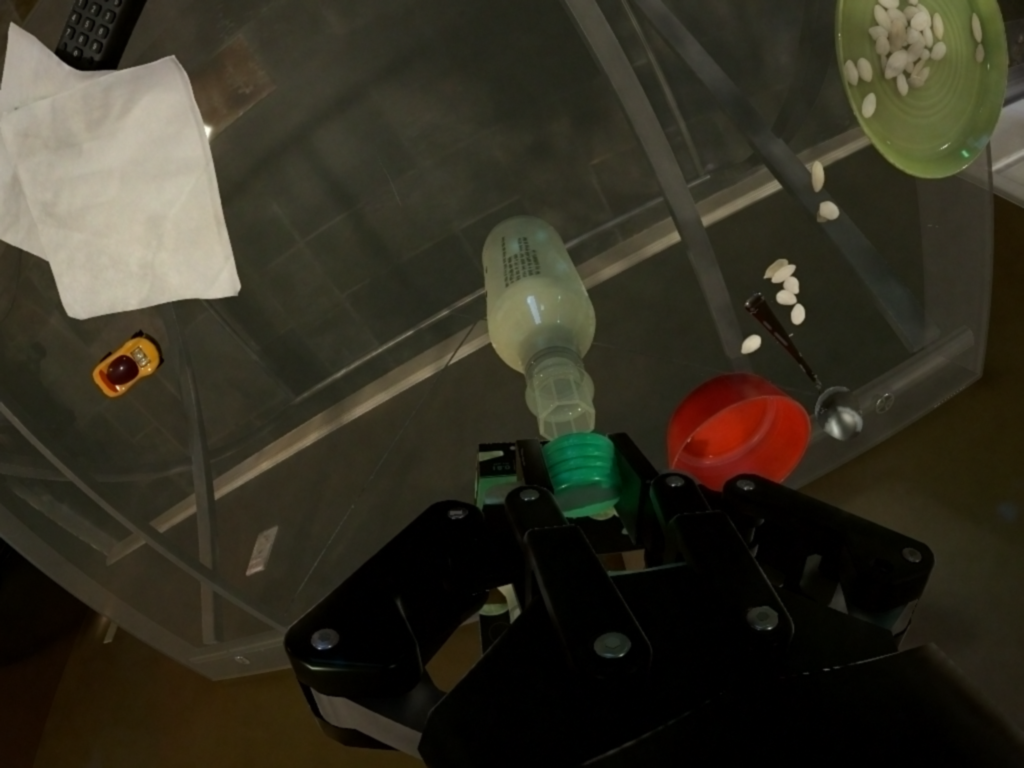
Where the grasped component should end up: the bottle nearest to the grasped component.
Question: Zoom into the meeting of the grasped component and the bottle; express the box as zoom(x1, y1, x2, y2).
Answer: zoom(520, 350, 700, 530)
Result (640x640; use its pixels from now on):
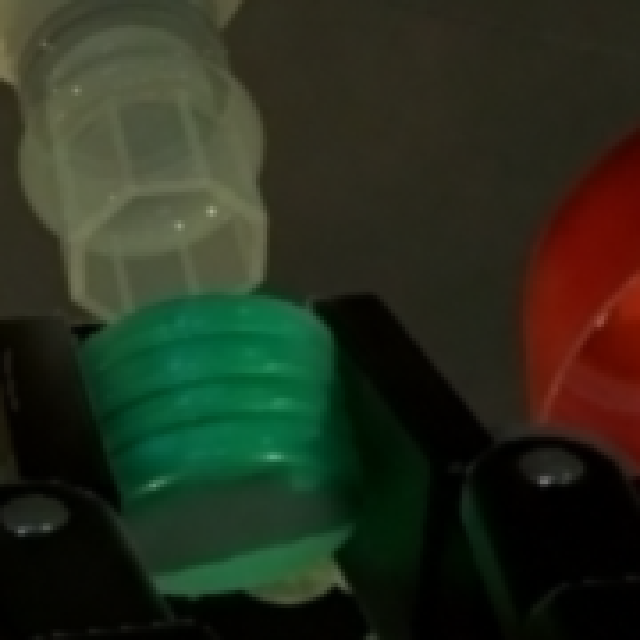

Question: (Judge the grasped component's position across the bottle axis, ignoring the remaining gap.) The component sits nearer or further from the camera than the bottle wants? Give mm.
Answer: Further, 2.5 mm.

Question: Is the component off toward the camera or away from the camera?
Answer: away from the camera

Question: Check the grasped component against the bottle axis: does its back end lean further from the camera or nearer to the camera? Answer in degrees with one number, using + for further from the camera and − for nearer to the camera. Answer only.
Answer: 14

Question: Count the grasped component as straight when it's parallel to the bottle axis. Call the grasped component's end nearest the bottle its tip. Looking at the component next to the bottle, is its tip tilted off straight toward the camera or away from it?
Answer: Its tip is tilted off toward the camera.

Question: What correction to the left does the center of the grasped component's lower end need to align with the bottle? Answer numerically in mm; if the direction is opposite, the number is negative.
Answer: 0.2
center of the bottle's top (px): [168, 259]
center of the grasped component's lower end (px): [197, 367]
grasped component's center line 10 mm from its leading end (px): [213, 463]
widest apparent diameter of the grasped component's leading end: 281 px
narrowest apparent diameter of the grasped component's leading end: 145 px
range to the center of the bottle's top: 17.4 cm
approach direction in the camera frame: [-0.07, -0.58, 0.81]
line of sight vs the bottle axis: 41°
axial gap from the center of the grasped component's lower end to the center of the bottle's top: 12.6 mm
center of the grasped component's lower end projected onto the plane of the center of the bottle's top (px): [175, 278]
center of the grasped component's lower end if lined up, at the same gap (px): [190, 348]
